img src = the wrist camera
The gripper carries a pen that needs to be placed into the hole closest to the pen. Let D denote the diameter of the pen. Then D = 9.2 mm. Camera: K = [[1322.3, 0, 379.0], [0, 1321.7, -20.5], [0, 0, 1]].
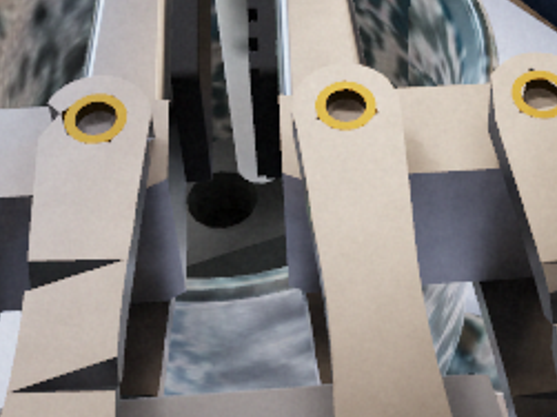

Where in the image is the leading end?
(261, 169)
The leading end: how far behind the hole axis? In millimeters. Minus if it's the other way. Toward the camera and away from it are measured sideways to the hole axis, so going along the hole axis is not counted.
4.3
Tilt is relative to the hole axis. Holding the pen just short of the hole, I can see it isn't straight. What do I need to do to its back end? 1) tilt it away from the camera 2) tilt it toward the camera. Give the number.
1
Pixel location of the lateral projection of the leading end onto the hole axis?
(221, 193)
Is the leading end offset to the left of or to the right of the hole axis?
Right
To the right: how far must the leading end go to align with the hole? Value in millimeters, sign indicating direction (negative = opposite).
-8.3
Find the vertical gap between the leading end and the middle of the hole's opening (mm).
2.0
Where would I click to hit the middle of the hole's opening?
(222, 199)
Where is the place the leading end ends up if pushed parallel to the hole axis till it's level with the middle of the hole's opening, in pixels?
(262, 175)
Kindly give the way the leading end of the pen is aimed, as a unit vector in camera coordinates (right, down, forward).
[0.00, 0.69, 0.73]
